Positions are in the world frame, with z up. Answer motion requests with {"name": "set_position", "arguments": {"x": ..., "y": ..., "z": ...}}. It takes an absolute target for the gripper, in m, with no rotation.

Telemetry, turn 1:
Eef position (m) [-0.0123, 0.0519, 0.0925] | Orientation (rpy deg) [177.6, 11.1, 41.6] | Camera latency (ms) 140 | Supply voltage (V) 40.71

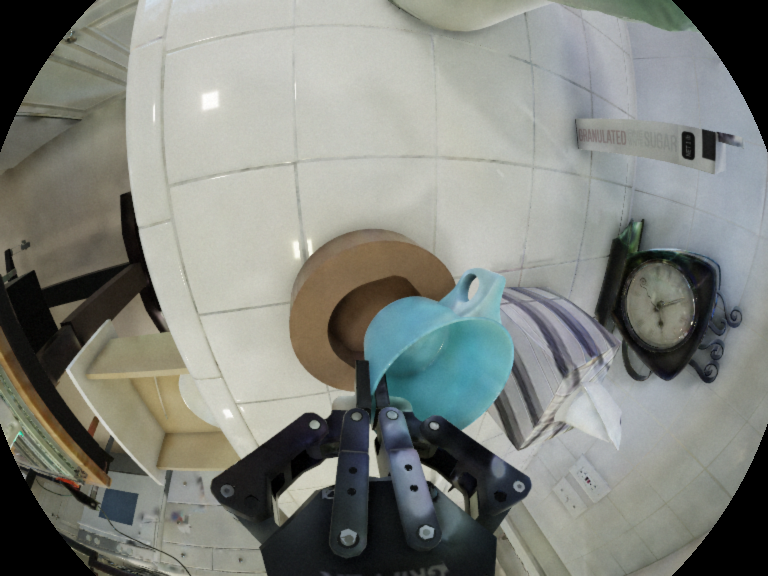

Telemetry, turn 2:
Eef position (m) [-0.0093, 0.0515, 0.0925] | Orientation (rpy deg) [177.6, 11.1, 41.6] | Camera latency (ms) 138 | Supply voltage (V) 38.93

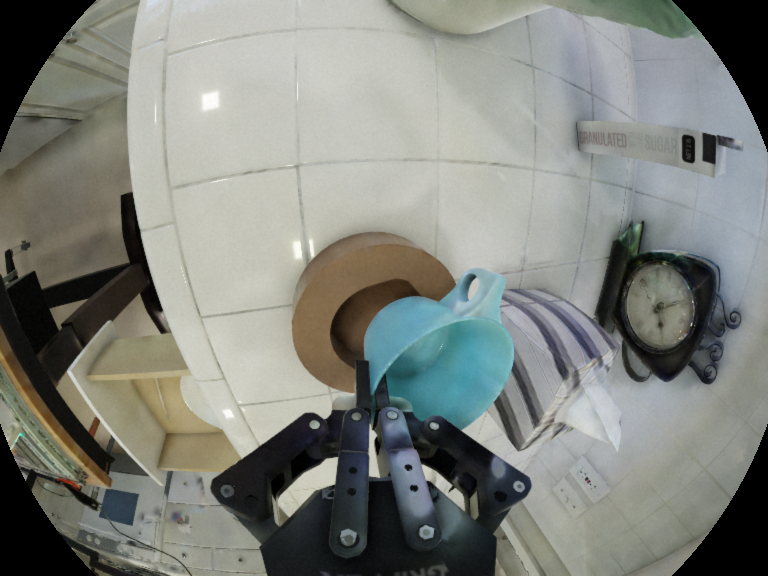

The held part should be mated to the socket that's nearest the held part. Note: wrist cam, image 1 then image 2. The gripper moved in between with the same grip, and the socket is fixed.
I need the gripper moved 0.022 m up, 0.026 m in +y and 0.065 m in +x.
{"name": "set_position", "arguments": {"x": 0.0557, "y": 0.0775, "z": 0.1145}}

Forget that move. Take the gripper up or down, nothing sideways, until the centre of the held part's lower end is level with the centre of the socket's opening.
{"name": "set_position", "arguments": {"x": -0.0093, "y": 0.0515, "z": 0.0786}}

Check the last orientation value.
[177.6, 11.1, 41.6]
